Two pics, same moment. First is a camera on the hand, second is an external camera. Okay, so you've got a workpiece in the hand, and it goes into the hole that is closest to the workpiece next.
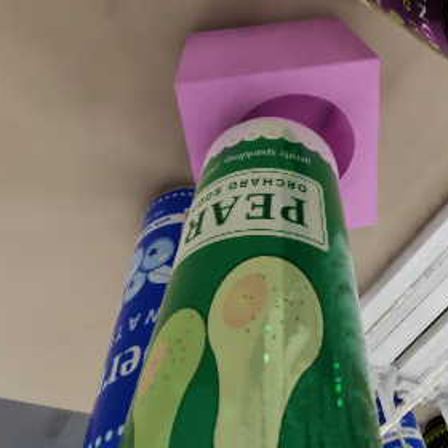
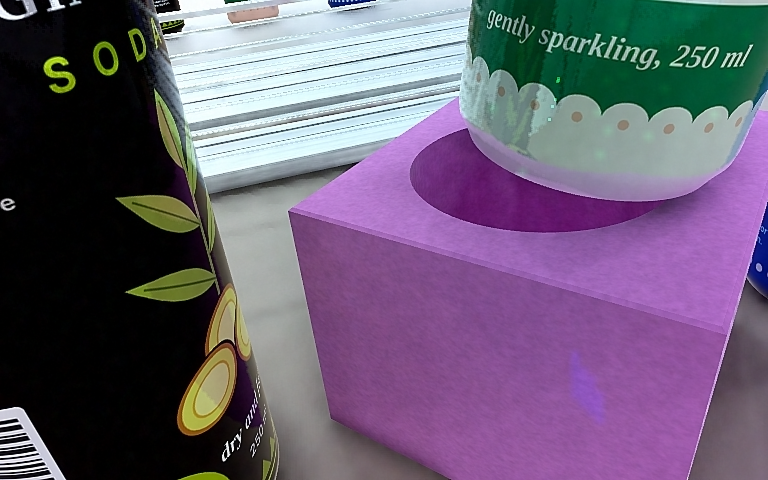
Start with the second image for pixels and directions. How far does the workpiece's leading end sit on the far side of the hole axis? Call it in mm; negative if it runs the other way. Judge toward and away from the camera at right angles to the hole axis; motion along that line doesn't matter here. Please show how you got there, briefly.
The second image: leading end at (584, 143), hole at (536, 165)
The first image: leading end at (271, 164), hole at (292, 151)
Let g be the gap along the axis, d the offset away from the second image's camera, and s the offset to the right in the second image
s ≈ 9.2 mm
In the second image it looks 4.4 mm out along the axis: 0.9 g + 0.43 d - 0.02 s = 4.4
In the first image it looks 2.5 mm out along the axis: 0.59 g + 0.8 d + 0.14 s = 2.5
Solving: g = 6.7 mm, d = -3.5 mm
Answer: -3.5
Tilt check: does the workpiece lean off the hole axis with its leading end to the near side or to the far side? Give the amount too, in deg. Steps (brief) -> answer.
If it were straight, the workpiece would be seen about 67° from end-on
It's seen about 67° from end-on
Its rear end leans 67 - 67 = 0°
Answer: 0°
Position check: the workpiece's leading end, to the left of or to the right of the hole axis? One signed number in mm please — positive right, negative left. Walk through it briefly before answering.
Leading end at (584, 143), hole at (536, 165)
Gap along the axis ≈ 6.7 mm
Pushed straight in, it lands at (581, 174)
Its miss has a component of 45.5 px right
Scale that way ≈ 4.93 px/mm
Offset = 45.5 / 4.93 = 9.2 mm
Answer: 9.2
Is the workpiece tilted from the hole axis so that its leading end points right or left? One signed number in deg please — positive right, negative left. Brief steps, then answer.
Leading end at (584, 143)
20 mm back along its center line: (612, 43)
If it were straight, that would be at (593, 42)
The difference has a component of 18.5 px right
At about 5.83 px/mm, that's 18.5 / 5.83 = 3.2 mm
Its rear end leans asin(3.2 / 20) = 9° that way, so its leading end points left
Answer: -9
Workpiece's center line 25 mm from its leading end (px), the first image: (268, 211)
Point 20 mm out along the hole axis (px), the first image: (300, 182)
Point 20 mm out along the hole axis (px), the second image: (541, 73)
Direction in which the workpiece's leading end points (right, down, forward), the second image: [-0.06, 0.82, 0.57]
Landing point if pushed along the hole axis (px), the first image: (269, 154)
